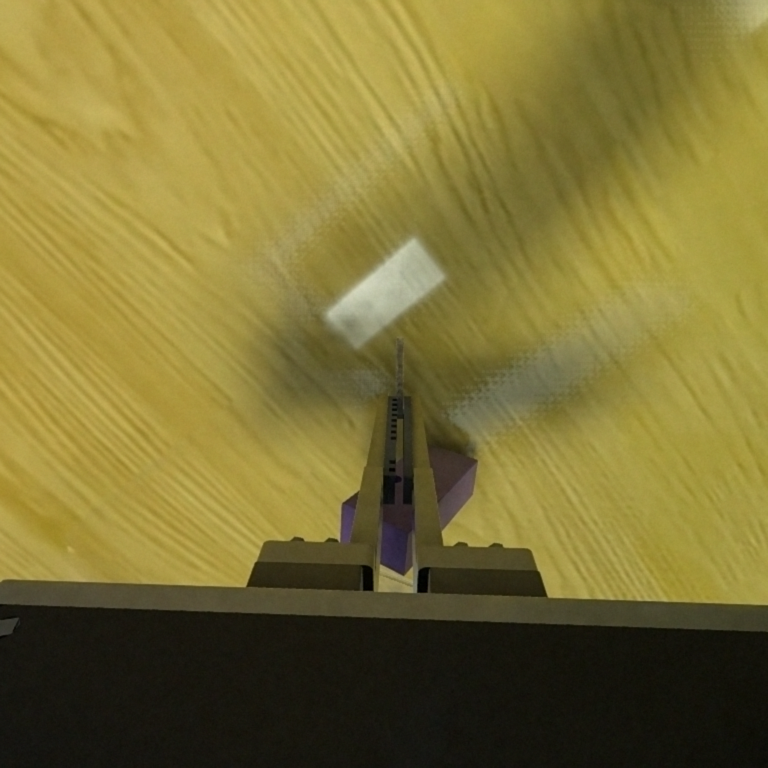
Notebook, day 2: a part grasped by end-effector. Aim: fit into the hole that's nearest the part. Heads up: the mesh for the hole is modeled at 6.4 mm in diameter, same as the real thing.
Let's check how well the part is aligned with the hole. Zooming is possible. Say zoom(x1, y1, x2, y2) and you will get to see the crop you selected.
zoom(310, 300, 520, 510)
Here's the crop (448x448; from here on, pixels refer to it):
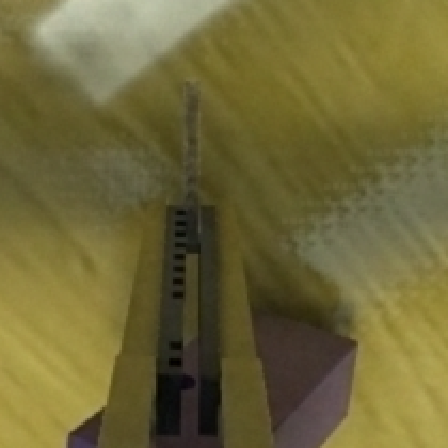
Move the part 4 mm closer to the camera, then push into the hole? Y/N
No. Tilt the part's tail end 4° right and 7° farther from the camera, pivoting on its leading end. Then make that move, and slide it straight in.
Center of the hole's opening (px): [181, 381]
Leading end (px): [190, 250]
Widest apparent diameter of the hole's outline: 31 px
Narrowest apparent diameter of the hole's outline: 16 px
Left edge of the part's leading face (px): [176, 249]
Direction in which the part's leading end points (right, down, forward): [0.01, 0.90, 0.43]
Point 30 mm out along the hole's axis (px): [192, 248]
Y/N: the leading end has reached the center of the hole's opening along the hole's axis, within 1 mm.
No
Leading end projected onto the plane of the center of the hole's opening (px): [180, 372]
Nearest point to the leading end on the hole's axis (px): [191, 257]
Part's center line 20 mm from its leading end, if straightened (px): [198, 155]
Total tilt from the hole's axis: 7°
